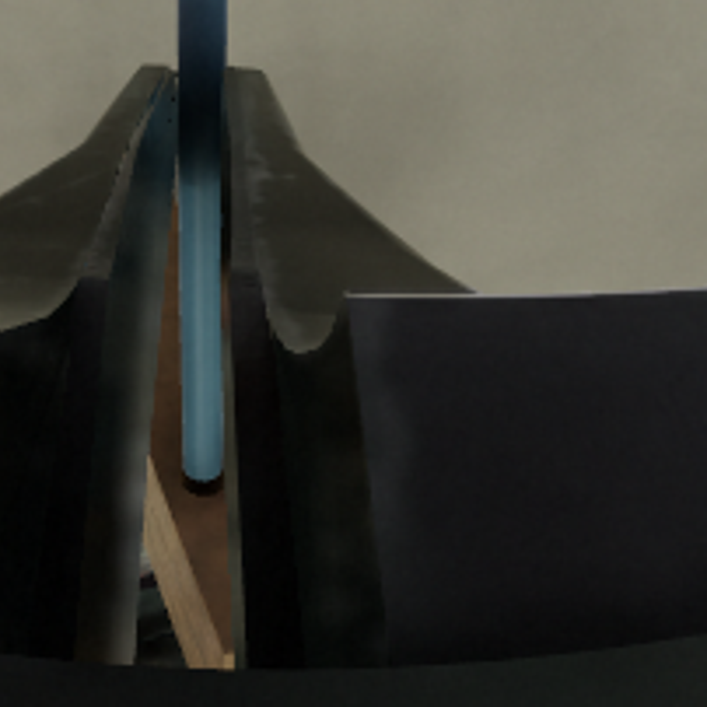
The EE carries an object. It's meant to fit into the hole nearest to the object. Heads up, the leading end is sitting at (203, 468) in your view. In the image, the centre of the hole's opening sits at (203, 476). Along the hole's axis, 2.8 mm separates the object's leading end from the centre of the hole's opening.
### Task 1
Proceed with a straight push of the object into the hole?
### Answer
Yes. It's lined up and straight, so slide it straight in.
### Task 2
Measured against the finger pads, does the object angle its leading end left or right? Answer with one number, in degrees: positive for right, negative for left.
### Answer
0
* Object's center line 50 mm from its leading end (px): (202, 277)
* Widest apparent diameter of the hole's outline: 49 px
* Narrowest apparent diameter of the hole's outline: 39 px
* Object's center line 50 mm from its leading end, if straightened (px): (205, 283)
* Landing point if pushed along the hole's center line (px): (202, 476)
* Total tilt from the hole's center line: 2 degrees
